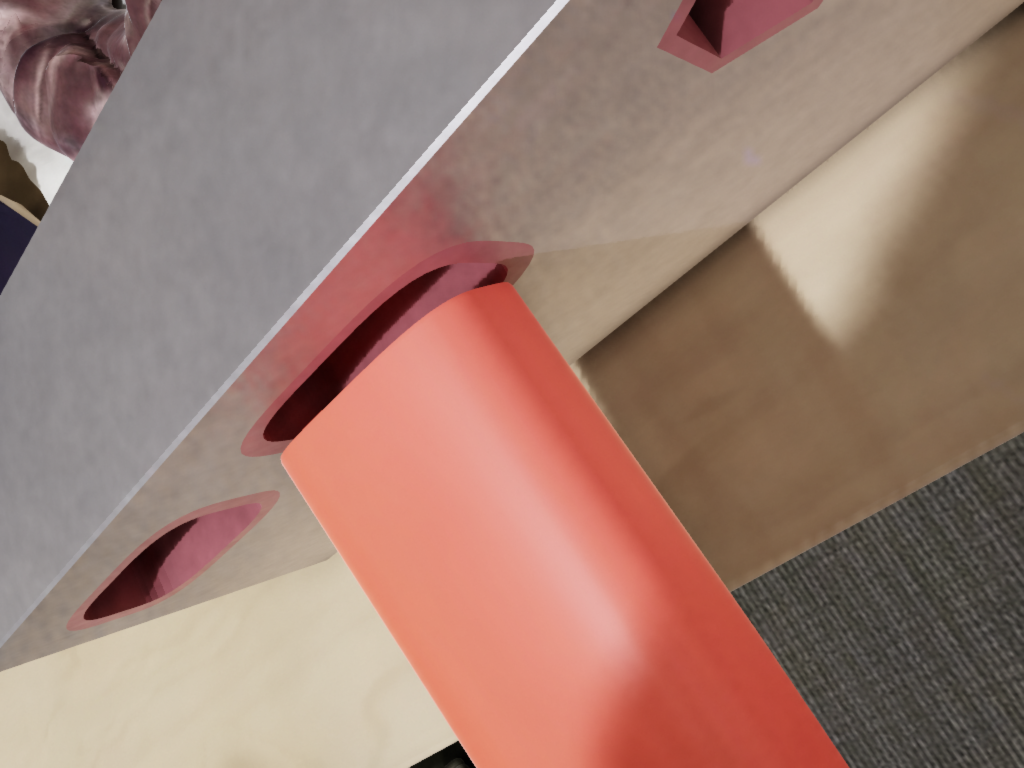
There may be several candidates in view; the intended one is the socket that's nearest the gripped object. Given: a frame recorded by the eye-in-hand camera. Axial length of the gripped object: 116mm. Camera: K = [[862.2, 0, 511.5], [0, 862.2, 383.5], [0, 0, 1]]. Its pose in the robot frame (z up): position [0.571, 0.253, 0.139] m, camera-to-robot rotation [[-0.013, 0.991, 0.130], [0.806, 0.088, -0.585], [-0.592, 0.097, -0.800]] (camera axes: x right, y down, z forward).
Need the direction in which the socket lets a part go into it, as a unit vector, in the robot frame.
[-0.79, -0.61, 0.00]
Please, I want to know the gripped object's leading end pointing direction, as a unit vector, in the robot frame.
[-0.78, -0.61, 0.14]
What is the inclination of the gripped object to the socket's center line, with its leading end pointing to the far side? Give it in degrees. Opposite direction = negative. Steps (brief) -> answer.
If it were straight, the gripped object would be seen about 71° from end-on
It's seen about 77° from end-on
Its back end leans 77 - 71 = 6° to the far side, so its leading end points to the near side
Answer: -6
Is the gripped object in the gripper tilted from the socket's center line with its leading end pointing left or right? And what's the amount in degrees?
5 degrees left
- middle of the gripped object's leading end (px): (390, 375)
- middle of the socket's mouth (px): (381, 359)
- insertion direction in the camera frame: [-0.48, -0.84, 0.25]
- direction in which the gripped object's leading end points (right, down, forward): [-0.56, -0.82, 0.14]
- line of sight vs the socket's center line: 70 degrees
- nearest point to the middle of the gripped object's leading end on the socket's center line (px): (389, 375)
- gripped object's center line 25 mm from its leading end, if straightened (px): (481, 547)
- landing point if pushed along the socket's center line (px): (381, 359)
